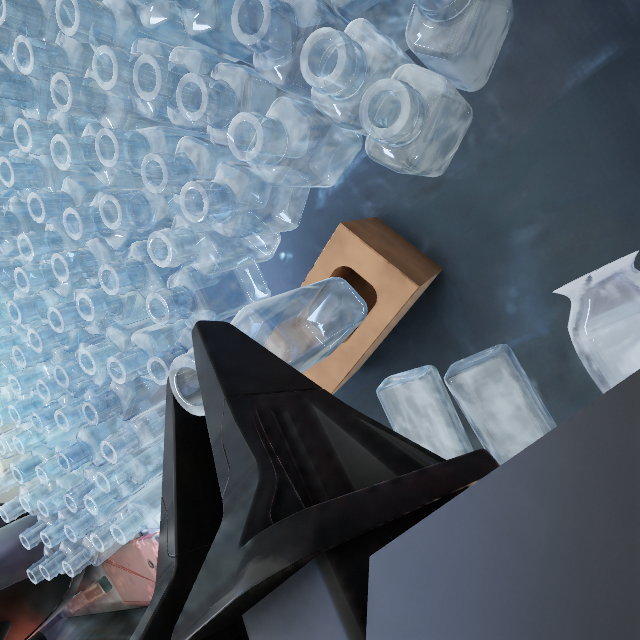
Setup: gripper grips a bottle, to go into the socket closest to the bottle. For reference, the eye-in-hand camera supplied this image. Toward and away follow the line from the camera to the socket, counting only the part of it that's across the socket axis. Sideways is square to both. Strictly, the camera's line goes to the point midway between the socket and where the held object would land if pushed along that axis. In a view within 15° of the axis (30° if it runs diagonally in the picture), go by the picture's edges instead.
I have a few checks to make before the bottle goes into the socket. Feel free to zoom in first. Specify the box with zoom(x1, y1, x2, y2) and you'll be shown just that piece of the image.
zoom(110, 170, 420, 480)
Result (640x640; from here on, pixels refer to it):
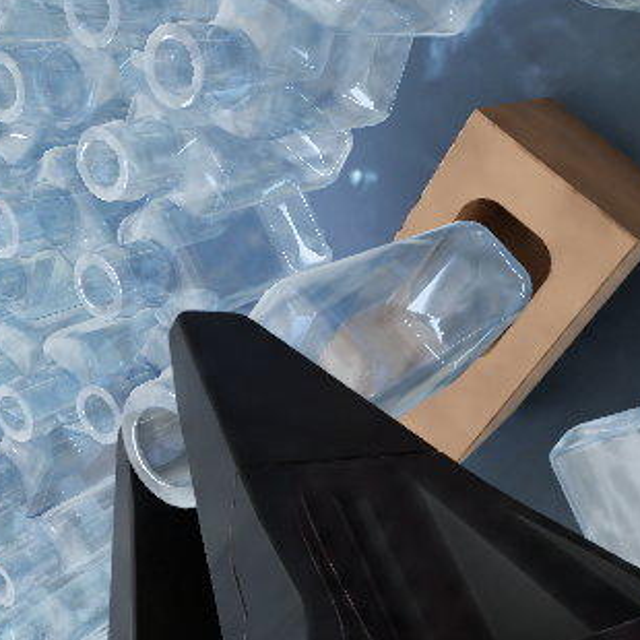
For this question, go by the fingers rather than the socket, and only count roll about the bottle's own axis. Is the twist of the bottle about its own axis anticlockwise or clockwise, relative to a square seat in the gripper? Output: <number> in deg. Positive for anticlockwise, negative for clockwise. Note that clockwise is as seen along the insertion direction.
-4.4
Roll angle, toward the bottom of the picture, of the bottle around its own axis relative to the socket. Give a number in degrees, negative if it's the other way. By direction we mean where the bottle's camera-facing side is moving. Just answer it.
5.6
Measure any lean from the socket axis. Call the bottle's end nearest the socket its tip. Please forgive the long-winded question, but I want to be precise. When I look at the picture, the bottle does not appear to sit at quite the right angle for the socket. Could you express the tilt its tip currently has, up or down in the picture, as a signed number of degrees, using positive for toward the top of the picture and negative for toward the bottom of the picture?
-2.4°
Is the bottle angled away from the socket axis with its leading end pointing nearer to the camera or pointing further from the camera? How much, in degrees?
1.5 deg nearer
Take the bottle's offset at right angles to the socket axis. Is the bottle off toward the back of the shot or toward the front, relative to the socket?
Toward the front
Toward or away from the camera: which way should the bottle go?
Away from the camera
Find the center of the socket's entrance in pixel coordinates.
[476, 281]
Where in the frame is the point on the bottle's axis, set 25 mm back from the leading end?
[396, 332]
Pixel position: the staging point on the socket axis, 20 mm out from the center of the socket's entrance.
[437, 303]
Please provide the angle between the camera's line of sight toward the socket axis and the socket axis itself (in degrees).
29.1
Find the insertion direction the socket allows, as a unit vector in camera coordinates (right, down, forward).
[0.47, -0.27, 0.84]
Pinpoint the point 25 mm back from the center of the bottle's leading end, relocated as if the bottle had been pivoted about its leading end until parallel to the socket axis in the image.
[402, 336]
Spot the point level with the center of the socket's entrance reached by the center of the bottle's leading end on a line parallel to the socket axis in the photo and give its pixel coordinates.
[495, 280]
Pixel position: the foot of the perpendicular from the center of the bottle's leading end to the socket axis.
[440, 301]
